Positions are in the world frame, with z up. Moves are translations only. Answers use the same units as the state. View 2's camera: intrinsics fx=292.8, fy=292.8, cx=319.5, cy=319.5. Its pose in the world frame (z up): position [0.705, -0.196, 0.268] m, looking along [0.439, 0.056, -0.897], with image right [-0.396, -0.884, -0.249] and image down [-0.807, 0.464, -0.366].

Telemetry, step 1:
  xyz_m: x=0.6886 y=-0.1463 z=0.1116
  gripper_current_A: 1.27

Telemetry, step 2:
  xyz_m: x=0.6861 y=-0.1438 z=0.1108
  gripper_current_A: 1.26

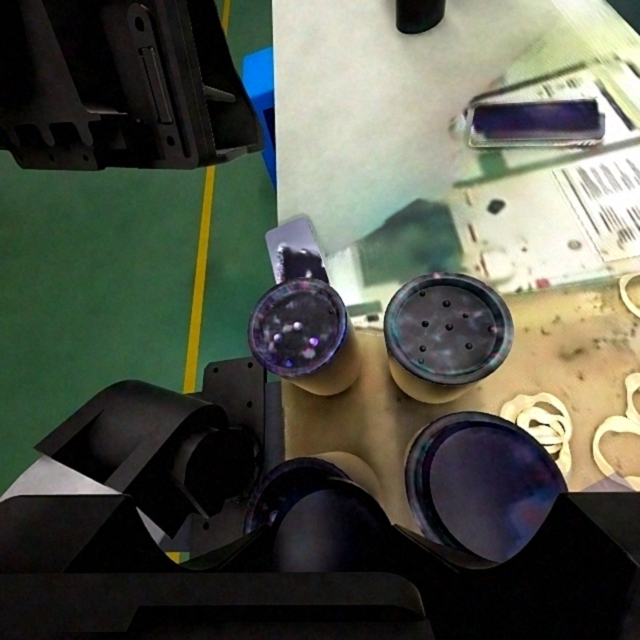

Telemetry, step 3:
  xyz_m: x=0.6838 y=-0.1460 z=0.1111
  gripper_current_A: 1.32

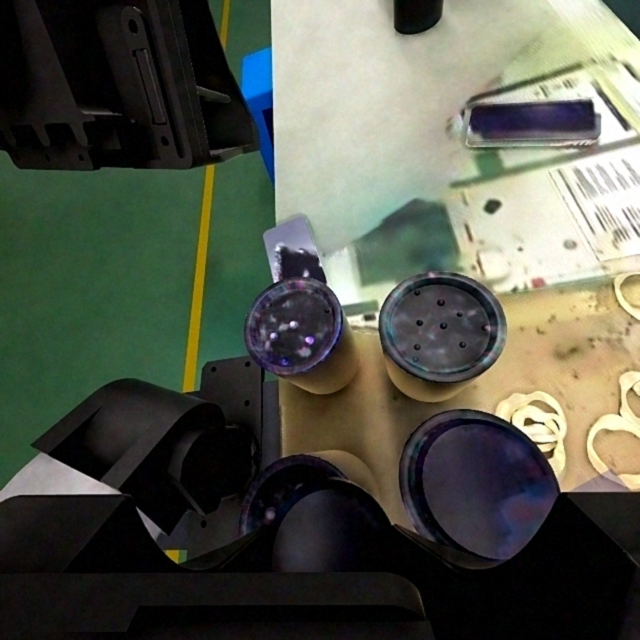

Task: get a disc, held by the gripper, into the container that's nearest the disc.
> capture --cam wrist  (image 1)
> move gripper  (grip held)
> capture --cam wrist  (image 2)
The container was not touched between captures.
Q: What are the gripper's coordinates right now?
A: x=0.6838 y=-0.1460 z=0.1111

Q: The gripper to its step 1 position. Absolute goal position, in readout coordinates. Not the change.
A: x=0.6886 y=-0.1463 z=0.1116

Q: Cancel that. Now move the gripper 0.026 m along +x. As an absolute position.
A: x=0.7098 y=-0.1460 z=0.1111
